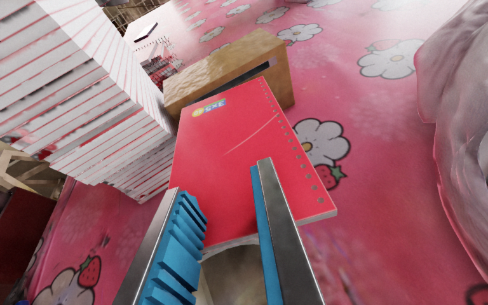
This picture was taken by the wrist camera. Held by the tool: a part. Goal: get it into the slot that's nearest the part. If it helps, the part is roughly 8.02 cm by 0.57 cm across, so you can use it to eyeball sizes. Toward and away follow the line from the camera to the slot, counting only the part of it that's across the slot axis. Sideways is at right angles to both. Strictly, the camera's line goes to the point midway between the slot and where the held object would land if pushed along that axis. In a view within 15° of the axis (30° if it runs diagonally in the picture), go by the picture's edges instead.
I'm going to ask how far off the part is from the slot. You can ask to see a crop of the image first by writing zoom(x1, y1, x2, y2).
zoom(120, 0, 400, 280)
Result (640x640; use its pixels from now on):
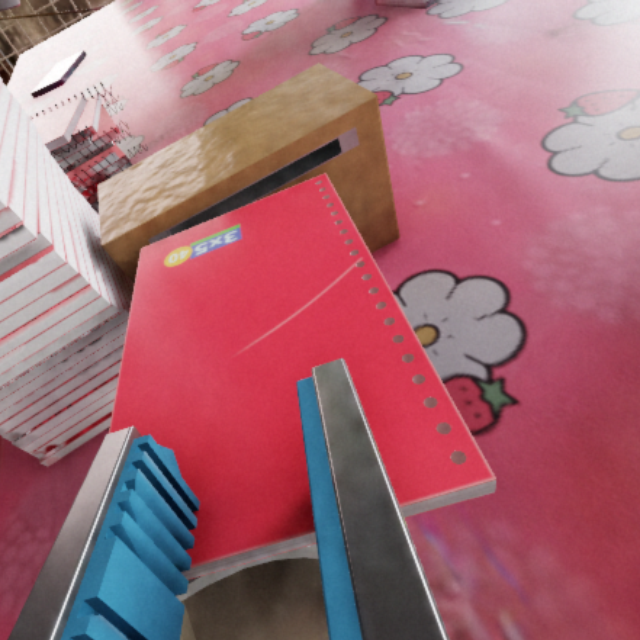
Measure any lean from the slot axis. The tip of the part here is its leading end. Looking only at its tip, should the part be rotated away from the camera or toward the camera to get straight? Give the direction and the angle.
Toward the camera, 5°
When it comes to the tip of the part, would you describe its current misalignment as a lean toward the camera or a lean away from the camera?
Away
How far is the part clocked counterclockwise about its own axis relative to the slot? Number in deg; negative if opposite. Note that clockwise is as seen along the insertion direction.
-2
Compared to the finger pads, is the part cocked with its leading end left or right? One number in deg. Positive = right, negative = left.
-1
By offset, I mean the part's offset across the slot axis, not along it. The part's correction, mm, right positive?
12.8 mm
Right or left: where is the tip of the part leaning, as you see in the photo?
right
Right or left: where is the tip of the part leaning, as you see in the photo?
right
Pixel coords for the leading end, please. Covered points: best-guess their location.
[233, 217]
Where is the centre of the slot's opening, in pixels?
[254, 191]
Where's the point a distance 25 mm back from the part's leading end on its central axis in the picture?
[237, 250]
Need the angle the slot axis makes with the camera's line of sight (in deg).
28
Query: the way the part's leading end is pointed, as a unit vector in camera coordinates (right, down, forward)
[-0.15, -0.70, 0.70]
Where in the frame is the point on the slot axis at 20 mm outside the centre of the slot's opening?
[268, 213]
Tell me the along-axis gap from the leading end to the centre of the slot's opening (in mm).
10.6
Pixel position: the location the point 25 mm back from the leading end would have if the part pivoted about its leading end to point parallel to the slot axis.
[250, 249]
